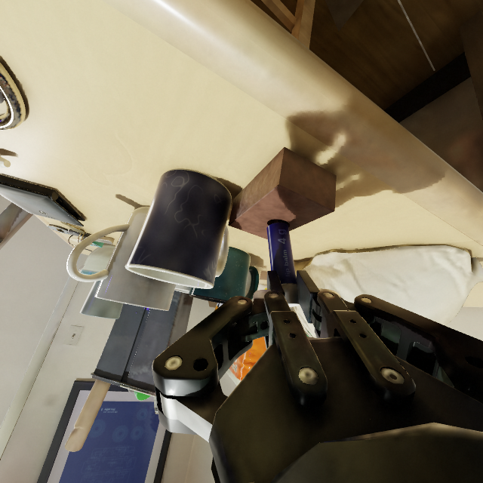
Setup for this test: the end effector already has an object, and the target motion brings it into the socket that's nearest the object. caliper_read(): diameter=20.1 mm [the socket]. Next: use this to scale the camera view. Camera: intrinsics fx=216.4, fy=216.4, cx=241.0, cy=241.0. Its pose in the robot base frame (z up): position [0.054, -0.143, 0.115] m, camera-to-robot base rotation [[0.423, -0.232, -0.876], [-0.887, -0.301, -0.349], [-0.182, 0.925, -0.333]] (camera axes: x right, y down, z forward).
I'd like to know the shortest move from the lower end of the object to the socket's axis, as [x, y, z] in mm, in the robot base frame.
[0.2, -0.5, 0.0]
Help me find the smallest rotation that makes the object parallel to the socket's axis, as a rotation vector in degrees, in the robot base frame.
[-10, -9, 0]
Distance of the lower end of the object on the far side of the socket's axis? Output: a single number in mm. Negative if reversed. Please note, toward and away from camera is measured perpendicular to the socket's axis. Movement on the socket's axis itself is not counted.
-0.1
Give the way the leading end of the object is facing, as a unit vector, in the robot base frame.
[-0.16, 0.17, -0.97]
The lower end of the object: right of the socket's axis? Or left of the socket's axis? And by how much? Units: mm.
left, 0.6 mm
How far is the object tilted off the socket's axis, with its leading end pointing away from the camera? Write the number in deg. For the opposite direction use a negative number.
3
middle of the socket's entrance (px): (278, 224)
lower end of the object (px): (277, 227)
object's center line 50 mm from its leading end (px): (284, 283)
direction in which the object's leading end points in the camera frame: [-0.05, -0.91, 0.40]
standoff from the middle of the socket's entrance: 2.9 mm
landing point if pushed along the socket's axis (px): (277, 224)
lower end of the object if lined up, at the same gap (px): (278, 227)
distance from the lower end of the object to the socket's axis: 0.6 mm
